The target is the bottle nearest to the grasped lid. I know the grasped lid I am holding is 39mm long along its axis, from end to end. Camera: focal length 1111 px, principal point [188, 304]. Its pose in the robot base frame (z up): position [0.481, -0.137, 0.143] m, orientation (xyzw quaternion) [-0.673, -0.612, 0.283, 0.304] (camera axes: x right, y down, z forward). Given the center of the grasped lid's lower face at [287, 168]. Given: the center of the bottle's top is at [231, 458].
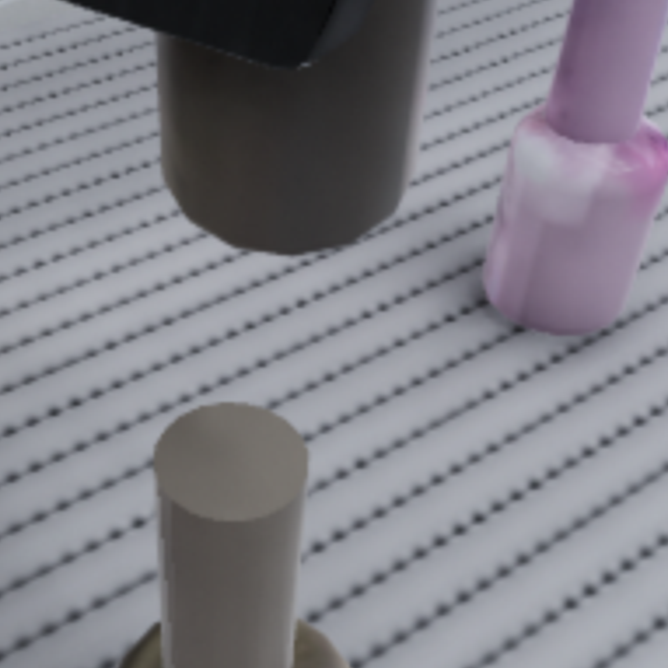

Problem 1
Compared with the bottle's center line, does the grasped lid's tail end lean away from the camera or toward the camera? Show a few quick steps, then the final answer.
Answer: If it were straight, the grasped lid would be seen about 56° from end-on
It's seen about 45° from end-on
Its tail end leans 56 - 45 = 11° toward the camera, so its bottom points away from the camera
Answer: toward

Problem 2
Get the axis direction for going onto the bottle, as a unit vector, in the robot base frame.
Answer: [0.00, 0.00, -1.00]

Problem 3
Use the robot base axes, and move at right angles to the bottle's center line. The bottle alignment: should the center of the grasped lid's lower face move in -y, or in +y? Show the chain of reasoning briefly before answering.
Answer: Move right ≈ -3.0 mm, along [0.16, 0.99, 0.00]
Move away from the camera ≈ -1.9 mm, along [-0.99, 0.16, 0.00]
y: -3.0 × 0.99 + -1.9 × 0.16 = -3.3 mm
Answer: -y

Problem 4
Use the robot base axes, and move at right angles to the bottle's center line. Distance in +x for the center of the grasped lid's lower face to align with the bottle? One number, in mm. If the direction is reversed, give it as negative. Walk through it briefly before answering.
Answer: Move right ≈ -3.0 mm, along [0.16, 0.99, 0.00]
Move away from the camera ≈ -1.9 mm, along [-0.99, 0.16, 0.00]
x: -3.0 × 0.16 + -1.9 × -0.99 = 1.4 mm
Answer: 1.4

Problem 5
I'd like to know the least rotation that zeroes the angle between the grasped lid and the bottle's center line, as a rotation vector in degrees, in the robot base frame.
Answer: [-3, -11, 0]

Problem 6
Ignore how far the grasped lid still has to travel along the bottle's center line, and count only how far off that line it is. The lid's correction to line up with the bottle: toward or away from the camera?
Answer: Toward

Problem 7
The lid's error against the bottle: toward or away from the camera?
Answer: Away

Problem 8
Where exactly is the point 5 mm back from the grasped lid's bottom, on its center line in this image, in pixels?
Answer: [289, 107]

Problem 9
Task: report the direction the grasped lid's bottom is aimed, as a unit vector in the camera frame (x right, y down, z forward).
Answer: [0.04, 0.62, 0.79]

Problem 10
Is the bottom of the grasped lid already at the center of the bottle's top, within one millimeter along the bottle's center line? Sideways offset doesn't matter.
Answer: no

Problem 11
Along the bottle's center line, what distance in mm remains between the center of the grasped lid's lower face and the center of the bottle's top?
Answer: 25.1 mm

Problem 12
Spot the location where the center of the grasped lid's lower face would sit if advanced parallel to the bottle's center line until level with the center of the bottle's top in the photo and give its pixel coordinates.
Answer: [271, 441]

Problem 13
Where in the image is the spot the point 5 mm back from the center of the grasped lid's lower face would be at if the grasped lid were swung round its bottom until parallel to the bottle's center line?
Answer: [291, 97]
